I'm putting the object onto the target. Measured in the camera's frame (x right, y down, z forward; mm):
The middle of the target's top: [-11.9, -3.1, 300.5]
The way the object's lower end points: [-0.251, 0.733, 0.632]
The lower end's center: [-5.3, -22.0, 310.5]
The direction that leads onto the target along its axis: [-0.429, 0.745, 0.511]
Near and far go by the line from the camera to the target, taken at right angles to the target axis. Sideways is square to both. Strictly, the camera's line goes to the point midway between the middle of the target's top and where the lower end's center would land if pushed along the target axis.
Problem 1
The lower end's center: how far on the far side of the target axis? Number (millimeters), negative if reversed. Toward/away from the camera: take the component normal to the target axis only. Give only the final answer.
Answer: 18.8
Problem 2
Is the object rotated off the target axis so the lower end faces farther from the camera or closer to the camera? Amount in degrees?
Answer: 9 degrees farther
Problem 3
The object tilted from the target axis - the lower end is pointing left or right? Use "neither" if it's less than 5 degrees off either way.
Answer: Right
